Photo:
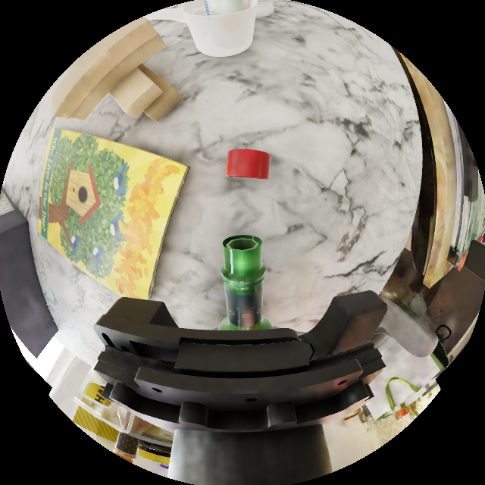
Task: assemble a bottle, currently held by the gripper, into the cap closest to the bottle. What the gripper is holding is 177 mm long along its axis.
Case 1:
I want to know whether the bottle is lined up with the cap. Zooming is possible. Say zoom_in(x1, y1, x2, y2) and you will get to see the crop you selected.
zoom_in(140, 160, 340, 360)
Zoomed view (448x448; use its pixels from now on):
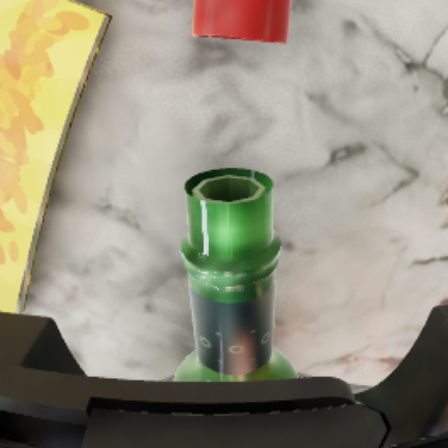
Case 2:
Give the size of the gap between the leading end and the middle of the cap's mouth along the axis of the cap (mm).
35.6
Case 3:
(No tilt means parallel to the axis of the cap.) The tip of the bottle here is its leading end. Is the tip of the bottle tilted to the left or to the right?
The tip is tilted to the left.
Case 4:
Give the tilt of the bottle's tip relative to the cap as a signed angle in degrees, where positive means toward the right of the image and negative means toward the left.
-6.4°
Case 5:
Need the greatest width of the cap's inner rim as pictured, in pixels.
93
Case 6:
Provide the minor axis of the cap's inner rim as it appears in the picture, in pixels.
2
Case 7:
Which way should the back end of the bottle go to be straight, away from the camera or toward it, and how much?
Toward the camera, 2.4 degrees.
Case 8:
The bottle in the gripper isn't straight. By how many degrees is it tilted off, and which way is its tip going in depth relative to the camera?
2.4°, tip toward the camera
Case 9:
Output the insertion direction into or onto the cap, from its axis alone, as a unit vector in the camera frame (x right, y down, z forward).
[0.08, -0.93, -0.36]
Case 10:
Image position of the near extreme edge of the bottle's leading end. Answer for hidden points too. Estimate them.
x=227, y=203
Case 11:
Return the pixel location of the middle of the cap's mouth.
x=239, y=38
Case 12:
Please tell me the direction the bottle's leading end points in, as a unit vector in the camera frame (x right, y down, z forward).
[-0.03, -0.92, -0.39]
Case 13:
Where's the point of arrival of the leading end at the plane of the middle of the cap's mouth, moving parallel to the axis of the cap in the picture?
x=240, y=38
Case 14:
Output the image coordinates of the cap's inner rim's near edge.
x=239, y=37
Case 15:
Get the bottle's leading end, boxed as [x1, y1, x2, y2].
[184, 168, 273, 203]
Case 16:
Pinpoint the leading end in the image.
x=228, y=183
